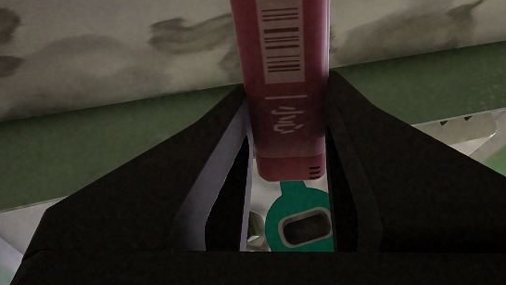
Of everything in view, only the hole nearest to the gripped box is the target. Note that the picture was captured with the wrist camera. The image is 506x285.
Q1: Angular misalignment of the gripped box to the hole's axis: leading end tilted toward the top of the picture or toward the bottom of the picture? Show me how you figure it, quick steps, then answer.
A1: Leading end at [292, 170]
50 mm back along its center line: [283, 46]
If it were straight, that would be at [283, 96]
The difference has a component of 53.7 px toward the top of the picture
At about 4.01 px/mm, that's 53.7 / 4.01 = 13.4 mm
Its tail end leans asin(13.4 / 50) = 16° that way, so its leading end points toward the bottom of the picture
=> Down
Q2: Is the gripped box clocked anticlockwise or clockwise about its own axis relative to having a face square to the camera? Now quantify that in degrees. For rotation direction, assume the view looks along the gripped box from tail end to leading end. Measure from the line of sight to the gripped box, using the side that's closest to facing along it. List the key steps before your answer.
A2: Across its leading end, its midline runs from [260, 171] to [324, 169]
Square to the camera, that would run from [260, 172] to [324, 168]
So it's rolled about 2° clockwise
=> Clockwise, 2°
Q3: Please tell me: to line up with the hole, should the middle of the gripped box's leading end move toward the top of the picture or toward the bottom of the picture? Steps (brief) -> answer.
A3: Leading end at [292, 170], hole at [306, 227]
Gap along the axis ≈ 107.8 mm
Pushed straight in, it lands at [300, 239]
Its miss has a component of 12.0 px toward the bottom of the picture
Scale that way ≈ 2.0 px/mm
Offset = 12.0 / 2.0 = 6.0 mm
=> Up
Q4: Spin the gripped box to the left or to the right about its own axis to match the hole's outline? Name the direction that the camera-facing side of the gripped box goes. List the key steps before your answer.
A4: Across its leading end, its midline runs from [260, 171] to [324, 169]
Matched to the hole, that would run from [261, 178] to [322, 162]
So it's rolled about 16° to the left
=> Right
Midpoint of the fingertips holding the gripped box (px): [288, 97]
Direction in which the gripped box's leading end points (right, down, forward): [0.12, 0.59, 0.80]
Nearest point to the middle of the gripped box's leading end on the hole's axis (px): [302, 151]
